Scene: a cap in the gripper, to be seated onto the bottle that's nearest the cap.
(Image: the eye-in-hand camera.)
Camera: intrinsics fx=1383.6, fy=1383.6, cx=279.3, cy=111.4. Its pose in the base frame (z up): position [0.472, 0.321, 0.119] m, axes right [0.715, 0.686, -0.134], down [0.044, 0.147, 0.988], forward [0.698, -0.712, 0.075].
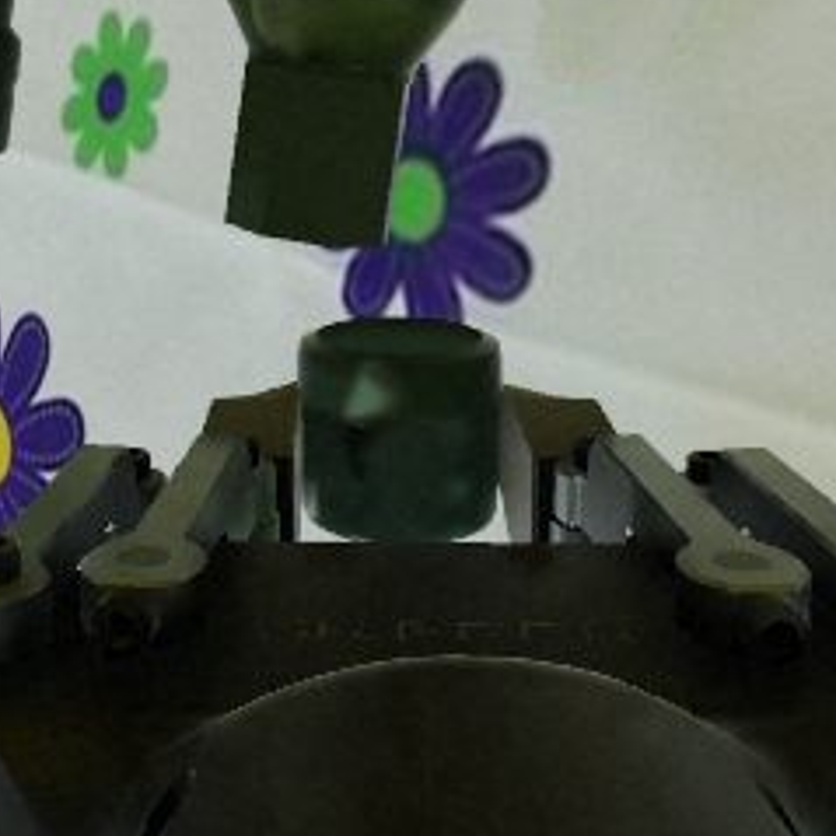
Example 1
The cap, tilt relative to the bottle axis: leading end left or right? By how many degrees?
8° left
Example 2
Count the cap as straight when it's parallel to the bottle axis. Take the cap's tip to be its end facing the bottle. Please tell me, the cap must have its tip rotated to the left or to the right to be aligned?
To the right.
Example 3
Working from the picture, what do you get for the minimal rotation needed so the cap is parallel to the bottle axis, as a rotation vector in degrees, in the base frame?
[6, -5, 0]
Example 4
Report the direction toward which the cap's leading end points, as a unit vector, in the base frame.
[-0.09, -0.11, -0.99]
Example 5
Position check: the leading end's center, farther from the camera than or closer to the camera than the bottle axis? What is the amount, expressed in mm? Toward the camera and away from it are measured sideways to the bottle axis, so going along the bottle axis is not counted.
Can't tell exactly from this view: probably between 11.0 mm closer and 3.0 mm farther. I'd look again from closer, or from another side.
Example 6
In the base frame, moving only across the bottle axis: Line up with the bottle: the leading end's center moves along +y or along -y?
-y
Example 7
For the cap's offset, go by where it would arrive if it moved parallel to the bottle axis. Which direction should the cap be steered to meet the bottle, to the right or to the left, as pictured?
It should be steered to the left.
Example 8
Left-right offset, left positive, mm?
-16.3 mm
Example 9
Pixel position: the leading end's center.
(399,333)
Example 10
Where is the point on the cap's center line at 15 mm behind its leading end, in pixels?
(399,428)
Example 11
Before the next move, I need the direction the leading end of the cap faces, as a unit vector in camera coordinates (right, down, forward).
[-0.01, -1.00, -0.07]
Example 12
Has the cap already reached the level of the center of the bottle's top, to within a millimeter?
no
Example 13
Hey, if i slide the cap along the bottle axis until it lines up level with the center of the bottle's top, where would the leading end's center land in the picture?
(411,246)
